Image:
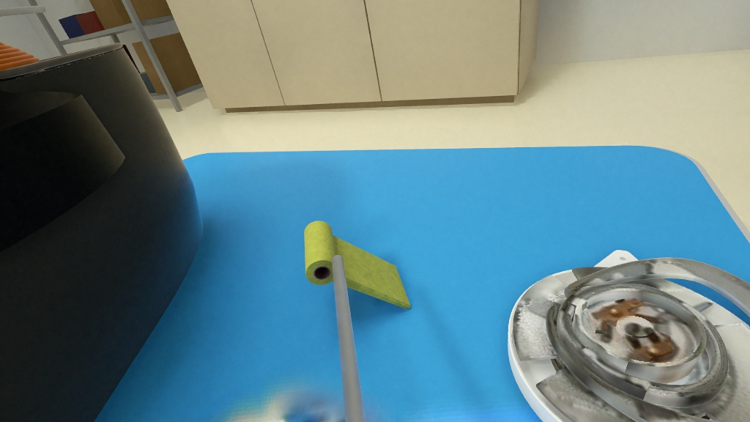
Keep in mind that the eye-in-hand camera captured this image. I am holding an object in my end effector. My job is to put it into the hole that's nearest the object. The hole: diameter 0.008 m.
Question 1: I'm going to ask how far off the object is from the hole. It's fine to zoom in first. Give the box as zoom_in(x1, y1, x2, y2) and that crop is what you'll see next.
zoom_in(300, 230, 400, 330)
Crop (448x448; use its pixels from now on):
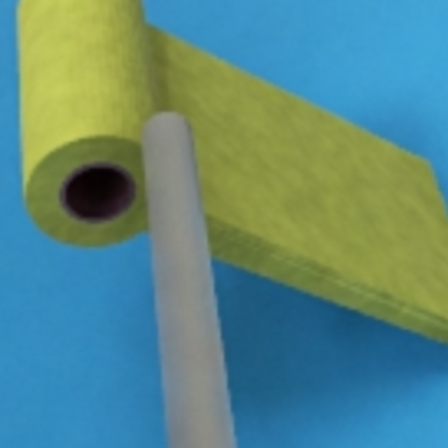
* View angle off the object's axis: 33°
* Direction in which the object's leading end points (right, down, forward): [-0.16, -0.42, 0.89]
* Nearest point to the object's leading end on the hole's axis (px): [98, 200]
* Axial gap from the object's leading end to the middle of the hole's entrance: 1 mm
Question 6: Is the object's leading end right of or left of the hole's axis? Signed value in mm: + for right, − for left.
+9
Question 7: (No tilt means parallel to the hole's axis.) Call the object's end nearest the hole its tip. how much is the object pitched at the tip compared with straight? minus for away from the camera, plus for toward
-6°
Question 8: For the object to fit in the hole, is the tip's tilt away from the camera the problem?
Yes
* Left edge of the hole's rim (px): [64, 197]
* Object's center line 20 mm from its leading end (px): [178, 232]
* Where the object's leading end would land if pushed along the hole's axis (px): [165, 124]
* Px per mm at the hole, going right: 8.4
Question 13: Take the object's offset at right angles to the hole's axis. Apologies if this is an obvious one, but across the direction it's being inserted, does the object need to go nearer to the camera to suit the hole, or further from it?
further
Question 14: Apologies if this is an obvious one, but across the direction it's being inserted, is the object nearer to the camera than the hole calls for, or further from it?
nearer
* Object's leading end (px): [166, 131]
